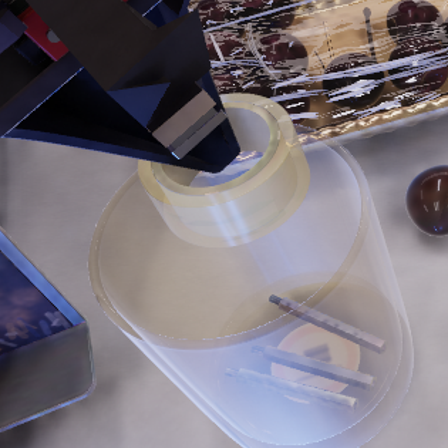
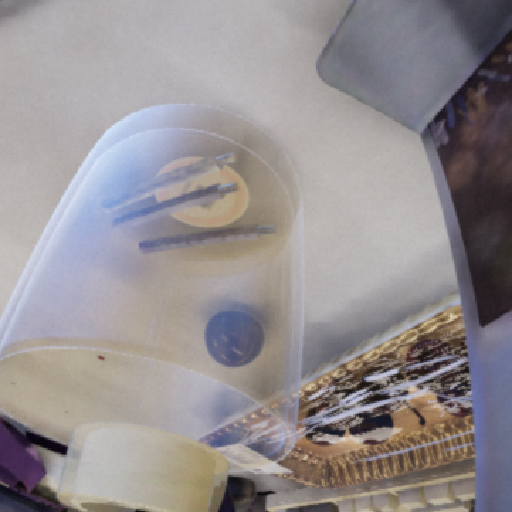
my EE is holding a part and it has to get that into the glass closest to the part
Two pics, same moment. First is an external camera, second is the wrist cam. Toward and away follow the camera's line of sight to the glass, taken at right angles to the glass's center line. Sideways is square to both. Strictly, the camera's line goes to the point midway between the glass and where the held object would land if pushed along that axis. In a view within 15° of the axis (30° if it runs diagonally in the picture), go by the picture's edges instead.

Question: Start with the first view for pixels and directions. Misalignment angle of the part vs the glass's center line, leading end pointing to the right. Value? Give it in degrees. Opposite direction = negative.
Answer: -1.2

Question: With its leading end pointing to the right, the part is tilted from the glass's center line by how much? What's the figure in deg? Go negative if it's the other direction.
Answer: -1.2

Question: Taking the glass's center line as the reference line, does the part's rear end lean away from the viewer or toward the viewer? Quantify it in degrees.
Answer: away, 0.5°

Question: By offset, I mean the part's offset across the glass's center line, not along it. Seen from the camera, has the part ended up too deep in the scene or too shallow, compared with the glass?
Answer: Too deep

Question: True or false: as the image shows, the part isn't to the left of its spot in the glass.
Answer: True

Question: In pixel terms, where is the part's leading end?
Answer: [237, 189]

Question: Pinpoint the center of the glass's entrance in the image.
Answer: [230, 221]

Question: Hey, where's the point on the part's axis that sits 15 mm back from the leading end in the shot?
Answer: [218, 151]

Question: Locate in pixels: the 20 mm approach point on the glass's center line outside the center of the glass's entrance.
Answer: [203, 174]

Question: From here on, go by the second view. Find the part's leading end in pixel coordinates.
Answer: [150, 451]

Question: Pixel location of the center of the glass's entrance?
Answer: [133, 423]

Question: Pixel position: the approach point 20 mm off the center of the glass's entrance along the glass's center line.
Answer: [115, 501]

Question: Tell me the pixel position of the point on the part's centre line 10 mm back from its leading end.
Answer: [142, 489]

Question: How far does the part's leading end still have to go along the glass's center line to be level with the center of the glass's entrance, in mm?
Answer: 4.4 mm

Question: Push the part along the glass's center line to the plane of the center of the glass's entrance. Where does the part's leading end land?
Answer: [153, 435]

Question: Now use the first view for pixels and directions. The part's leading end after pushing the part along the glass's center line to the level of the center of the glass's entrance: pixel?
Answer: [242, 199]

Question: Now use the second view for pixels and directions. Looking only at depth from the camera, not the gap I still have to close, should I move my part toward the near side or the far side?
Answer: Toward the near side.

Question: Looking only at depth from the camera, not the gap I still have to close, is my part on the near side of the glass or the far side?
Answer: It's on the far side.
